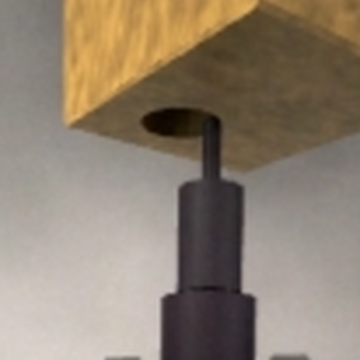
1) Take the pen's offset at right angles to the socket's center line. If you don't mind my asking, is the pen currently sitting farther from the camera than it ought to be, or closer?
closer
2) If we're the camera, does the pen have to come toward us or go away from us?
away from us
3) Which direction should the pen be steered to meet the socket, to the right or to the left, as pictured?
It should be steered to the left.
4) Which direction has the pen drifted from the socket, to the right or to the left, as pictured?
It has drifted to the right.
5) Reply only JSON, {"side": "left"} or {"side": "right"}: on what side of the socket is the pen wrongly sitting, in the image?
{"side": "right"}
